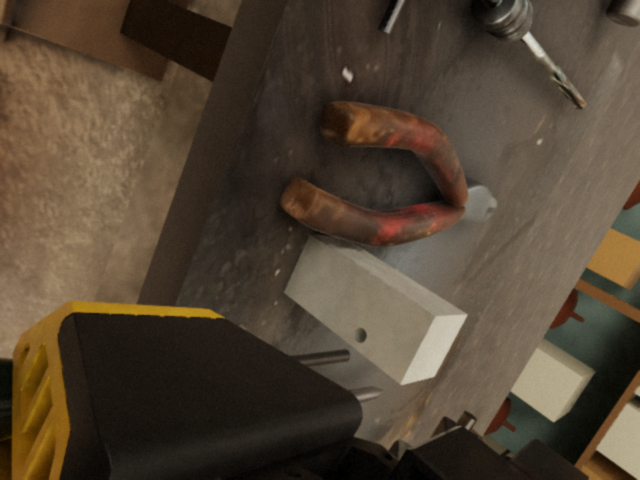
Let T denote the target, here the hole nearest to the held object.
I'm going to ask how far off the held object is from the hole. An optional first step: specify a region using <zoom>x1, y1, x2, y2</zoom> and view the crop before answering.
<zoom>270, 320, 390, 440</zoom>
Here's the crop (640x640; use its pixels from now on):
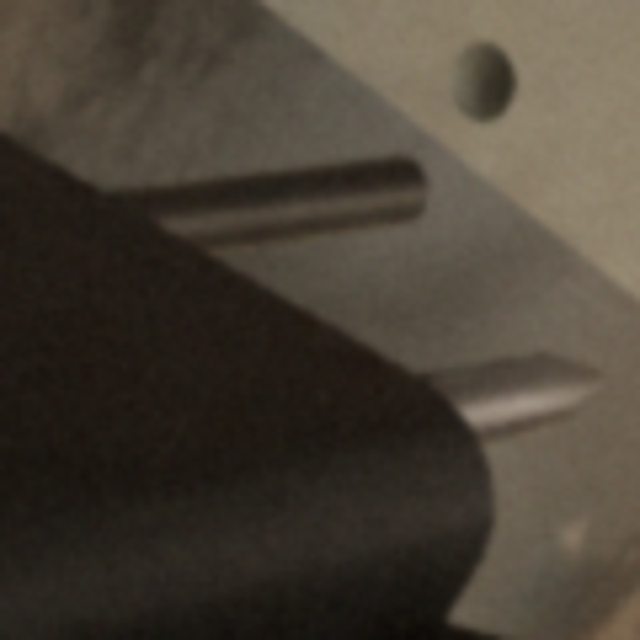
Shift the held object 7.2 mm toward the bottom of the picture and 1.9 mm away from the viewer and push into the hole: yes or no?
No. That move goes the wrong way. Move the held object 7.2 mm toward the top of the picture and 1.9 mm away from the viewer. Then slide it straight in.
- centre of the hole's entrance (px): [482, 82]
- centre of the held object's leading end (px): [406, 189]
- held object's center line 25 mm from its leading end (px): [186, 210]
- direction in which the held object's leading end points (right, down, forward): [0.62, 0.12, 0.78]
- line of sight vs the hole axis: 34 degrees
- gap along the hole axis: 14.5 mm
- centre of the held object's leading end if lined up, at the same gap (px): [373, 92]
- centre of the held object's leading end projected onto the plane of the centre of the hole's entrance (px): [514, 174]
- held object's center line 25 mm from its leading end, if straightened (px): [188, 219]
